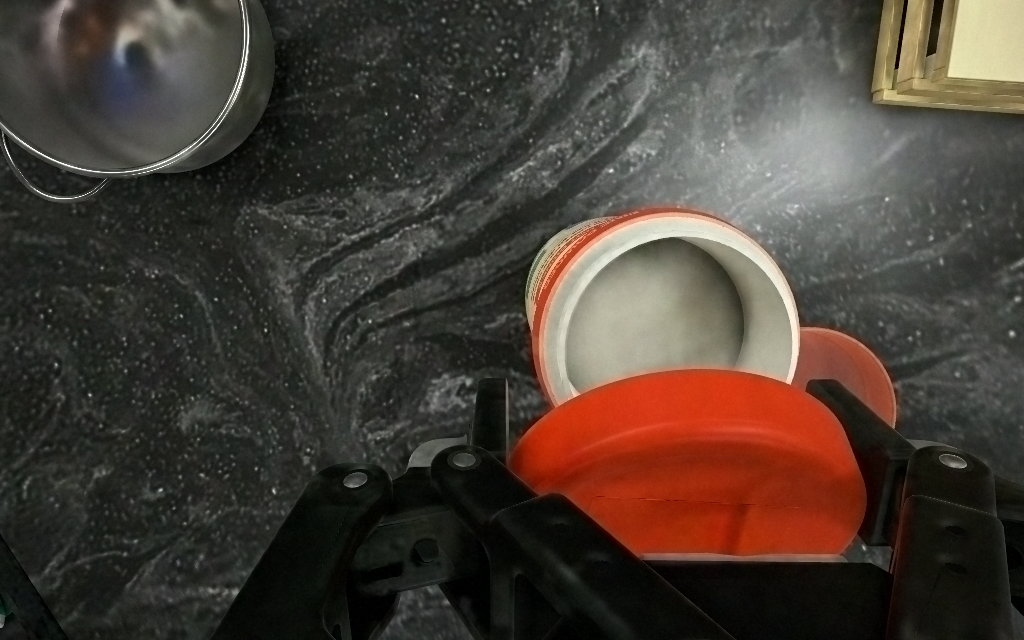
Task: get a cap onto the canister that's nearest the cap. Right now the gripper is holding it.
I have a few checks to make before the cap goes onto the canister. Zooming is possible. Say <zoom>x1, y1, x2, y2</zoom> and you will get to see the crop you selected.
<zoom>320, 20, 940, 640</zoom>
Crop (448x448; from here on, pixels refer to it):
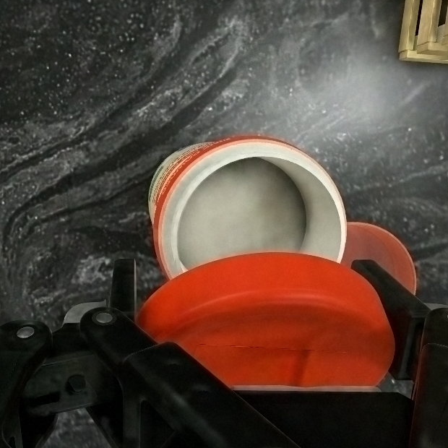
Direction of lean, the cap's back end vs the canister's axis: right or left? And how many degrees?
1° left
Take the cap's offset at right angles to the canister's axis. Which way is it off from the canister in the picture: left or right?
Left
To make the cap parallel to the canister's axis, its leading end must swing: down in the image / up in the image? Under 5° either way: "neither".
Down
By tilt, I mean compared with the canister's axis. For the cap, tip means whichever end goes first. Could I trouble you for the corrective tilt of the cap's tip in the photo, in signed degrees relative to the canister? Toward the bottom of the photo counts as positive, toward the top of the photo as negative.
+35°
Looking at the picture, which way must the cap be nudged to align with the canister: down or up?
Up
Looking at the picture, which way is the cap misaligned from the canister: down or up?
Down
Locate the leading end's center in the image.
(253, 333)
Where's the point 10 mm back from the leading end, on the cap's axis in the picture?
(259, 363)
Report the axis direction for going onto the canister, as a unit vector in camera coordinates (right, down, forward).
[-0.01, -0.13, 0.99]
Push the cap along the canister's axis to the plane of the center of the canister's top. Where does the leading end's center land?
(231, 300)
